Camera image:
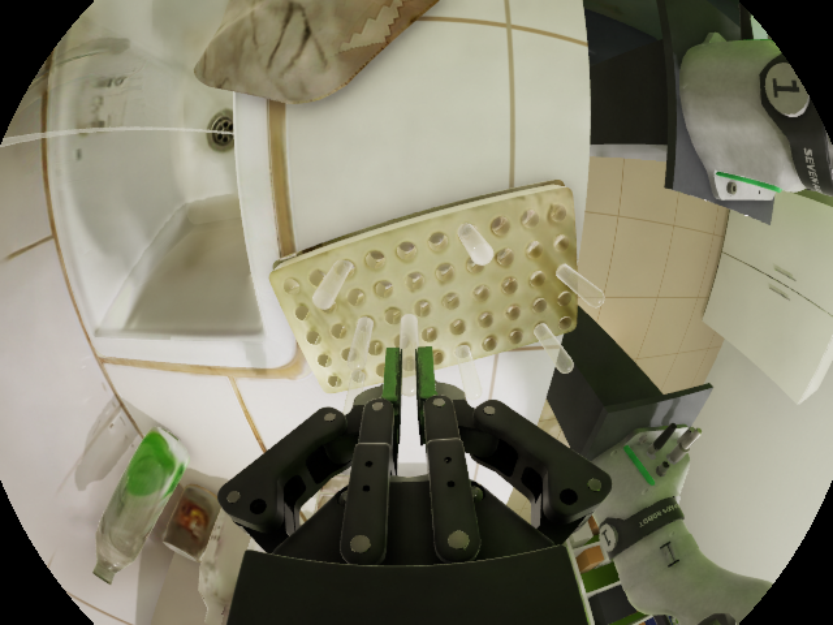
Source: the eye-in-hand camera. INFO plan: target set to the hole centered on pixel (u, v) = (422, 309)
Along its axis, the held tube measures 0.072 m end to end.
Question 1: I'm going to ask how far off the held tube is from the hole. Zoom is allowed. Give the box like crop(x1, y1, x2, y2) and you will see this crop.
crop(330, 260, 470, 400)
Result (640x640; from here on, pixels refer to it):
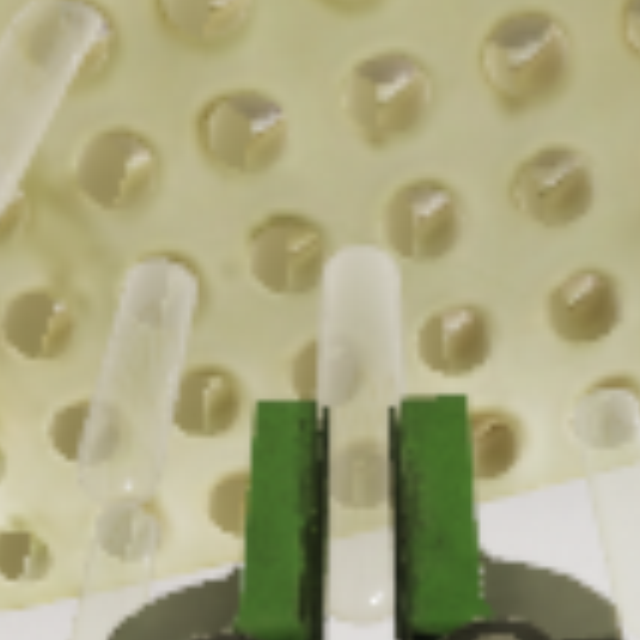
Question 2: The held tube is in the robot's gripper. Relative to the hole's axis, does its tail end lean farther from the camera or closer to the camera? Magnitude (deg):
closer, 1 deg
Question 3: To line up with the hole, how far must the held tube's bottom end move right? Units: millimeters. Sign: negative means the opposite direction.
9
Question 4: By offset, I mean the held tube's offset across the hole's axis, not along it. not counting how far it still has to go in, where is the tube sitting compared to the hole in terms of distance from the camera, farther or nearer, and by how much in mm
farther, 3 mm
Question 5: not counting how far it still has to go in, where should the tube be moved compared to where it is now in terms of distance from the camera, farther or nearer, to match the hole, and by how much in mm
nearer, 3 mm
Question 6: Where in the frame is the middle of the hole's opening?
(422,224)
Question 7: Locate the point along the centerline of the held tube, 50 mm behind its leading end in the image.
(362,481)
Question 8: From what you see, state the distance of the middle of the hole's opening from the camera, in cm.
21.4 cm
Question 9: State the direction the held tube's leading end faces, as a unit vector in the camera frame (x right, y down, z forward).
[-0.02, -0.43, 0.90]
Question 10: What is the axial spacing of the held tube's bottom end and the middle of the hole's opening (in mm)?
11 mm
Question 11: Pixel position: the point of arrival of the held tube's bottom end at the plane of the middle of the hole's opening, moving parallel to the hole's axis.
(360,244)
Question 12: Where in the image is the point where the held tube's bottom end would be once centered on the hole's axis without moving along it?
(425,259)
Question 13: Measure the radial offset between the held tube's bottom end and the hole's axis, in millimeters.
10 mm
